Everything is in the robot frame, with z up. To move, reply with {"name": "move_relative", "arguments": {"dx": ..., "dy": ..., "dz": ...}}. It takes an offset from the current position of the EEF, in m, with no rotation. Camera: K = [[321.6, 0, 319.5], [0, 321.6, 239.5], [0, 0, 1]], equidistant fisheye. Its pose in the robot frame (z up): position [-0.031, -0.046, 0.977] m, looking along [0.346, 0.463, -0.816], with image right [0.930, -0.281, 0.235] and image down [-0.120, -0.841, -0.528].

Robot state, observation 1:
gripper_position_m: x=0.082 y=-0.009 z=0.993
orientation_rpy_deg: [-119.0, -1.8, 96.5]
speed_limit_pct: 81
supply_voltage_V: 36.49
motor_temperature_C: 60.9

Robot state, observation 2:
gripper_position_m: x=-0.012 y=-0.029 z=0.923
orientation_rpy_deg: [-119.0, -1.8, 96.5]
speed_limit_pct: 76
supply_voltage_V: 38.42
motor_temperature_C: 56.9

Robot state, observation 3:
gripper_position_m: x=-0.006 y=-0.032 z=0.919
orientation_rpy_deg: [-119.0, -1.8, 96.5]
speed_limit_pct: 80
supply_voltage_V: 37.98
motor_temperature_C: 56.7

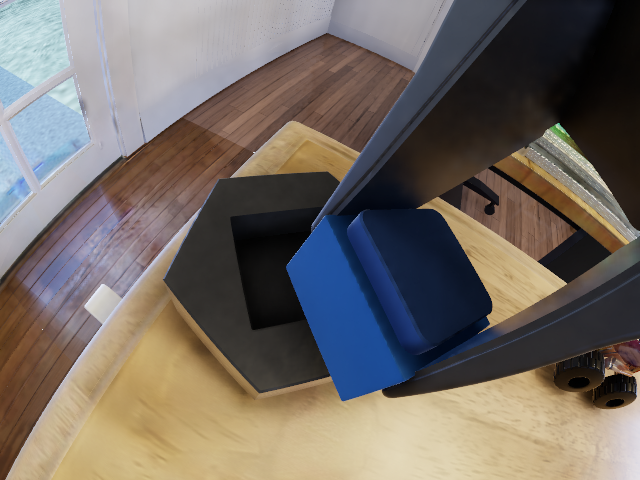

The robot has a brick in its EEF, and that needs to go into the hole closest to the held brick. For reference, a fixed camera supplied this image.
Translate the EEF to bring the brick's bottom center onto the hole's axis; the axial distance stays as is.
{"name": "move_relative", "arguments": {"dx": -0.007, "dy": 0.024, "dz": 0.000}}
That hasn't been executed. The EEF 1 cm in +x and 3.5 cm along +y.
{"name": "move_relative", "arguments": {"dx": 0.010, "dy": 0.035, "dz": 0.000}}
